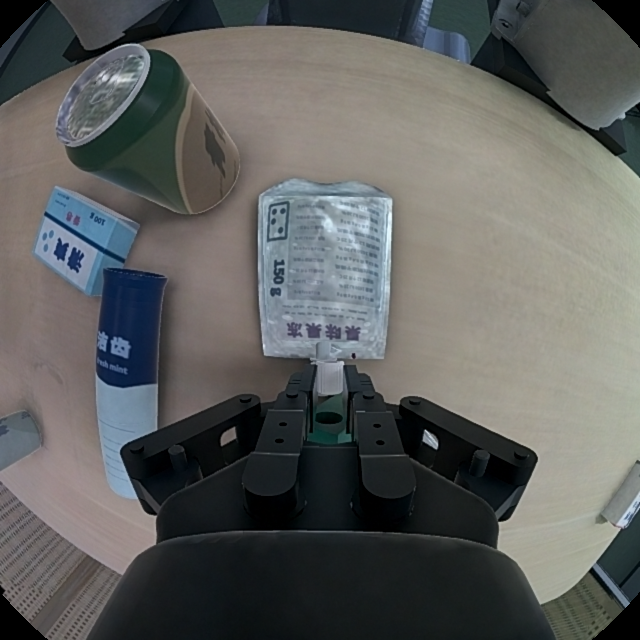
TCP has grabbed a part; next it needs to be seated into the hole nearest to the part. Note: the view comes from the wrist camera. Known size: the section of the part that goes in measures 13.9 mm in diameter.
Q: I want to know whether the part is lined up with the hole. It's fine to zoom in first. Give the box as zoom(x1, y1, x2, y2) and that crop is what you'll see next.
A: zoom(270, 340, 370, 440)
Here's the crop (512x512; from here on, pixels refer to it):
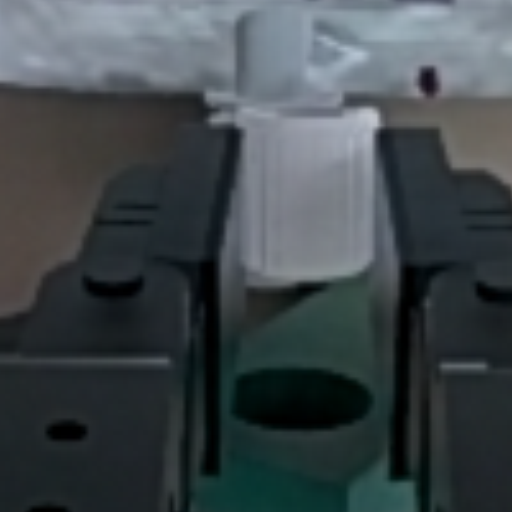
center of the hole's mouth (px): (297, 397)
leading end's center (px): (305, 270)
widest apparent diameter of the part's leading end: 132 px
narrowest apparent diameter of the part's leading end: 25 px
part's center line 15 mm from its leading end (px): (307, 130)
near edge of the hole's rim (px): (295, 432)
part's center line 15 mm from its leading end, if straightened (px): (310, 134)
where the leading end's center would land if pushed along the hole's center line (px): (300, 383)
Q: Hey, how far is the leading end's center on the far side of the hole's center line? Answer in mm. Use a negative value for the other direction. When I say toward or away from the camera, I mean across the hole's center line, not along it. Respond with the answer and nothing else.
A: 3.5
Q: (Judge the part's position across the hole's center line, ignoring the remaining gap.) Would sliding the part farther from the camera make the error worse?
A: Yes
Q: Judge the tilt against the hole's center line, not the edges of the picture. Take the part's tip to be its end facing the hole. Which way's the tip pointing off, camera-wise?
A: Toward the camera.
